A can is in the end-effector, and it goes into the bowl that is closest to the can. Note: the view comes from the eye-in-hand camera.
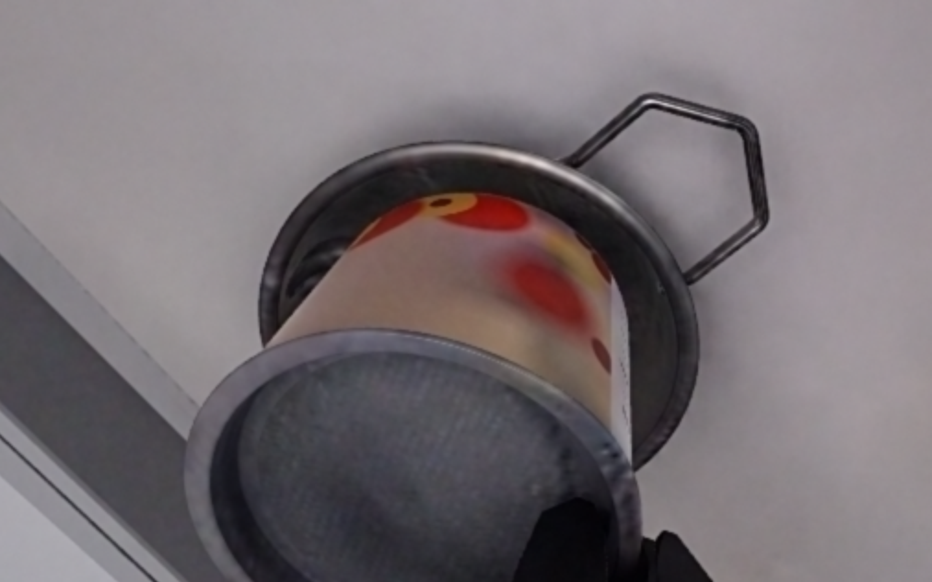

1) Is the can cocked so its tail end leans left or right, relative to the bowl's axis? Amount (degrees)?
1° left
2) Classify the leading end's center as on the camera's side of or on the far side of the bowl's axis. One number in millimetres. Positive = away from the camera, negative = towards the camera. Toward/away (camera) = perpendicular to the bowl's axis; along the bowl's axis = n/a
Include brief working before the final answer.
Leading end at (477, 332), bowl at (471, 355)
Gap along the axis ≈ 3.6 mm
Pushed straight in, it lands at (480, 322)
Its miss has a component of 33.5 px towards the camera
Scale that way ≈ 3.69 px/mm
Offset = 33.5 / 3.69 = 9.1 mm
=> -9.1
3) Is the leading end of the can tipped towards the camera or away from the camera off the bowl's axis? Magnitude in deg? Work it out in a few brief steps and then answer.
Leading end at (477, 332)
50 mm back along its center line: (418, 503)
If it were straight, that would be at (419, 515)
The difference has a component of 10.7 px towards the camera
At about 4.57 px/mm, that's 10.7 / 4.57 = 2.3 mm
Its tail end leans asin(2.3 / 50) = 3° that way, so its leading end points away from the camera
=> 3° away
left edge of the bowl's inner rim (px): (275, 294)
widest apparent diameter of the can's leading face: 300 px
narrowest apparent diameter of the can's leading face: 253 px
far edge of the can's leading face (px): (442, 442)
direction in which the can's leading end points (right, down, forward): [0.13, -0.43, 0.89]
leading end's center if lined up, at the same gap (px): (468, 364)
